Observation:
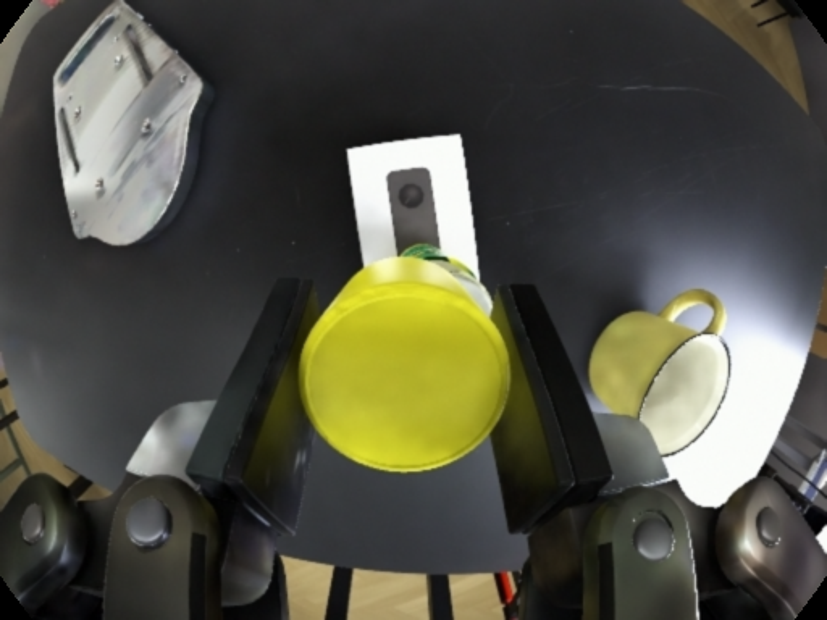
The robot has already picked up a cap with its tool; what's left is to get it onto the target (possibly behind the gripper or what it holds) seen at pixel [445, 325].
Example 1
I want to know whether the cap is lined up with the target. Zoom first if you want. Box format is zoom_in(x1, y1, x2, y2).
zoom_in(260, 160, 600, 500)
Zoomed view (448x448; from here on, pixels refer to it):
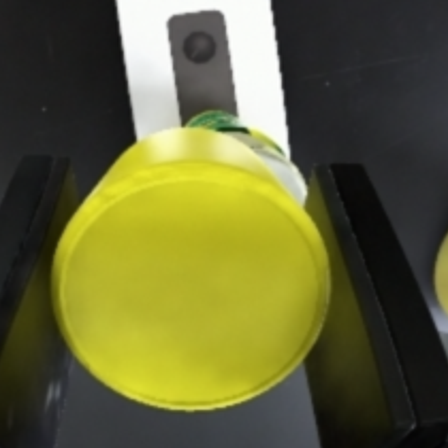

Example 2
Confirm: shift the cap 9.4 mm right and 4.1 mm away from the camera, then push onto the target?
Yes. It's already straight, so go ahead.

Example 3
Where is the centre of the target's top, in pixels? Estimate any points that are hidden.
(244, 218)

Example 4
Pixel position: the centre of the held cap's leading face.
(189, 220)

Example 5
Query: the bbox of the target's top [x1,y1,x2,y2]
[175, 150, 310, 280]

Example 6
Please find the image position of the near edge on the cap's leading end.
(168, 129)

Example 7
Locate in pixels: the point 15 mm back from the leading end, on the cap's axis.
(190, 255)

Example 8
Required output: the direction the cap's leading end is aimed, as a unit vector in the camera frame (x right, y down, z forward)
[-0.04, -0.26, 0.97]

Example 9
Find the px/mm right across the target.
5.5

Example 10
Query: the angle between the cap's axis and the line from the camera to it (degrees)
18

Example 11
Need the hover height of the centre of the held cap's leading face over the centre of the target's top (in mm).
8.1

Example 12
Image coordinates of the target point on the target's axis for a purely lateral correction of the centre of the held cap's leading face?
(250, 232)

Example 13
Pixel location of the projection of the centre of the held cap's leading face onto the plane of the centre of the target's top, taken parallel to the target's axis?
(189, 207)
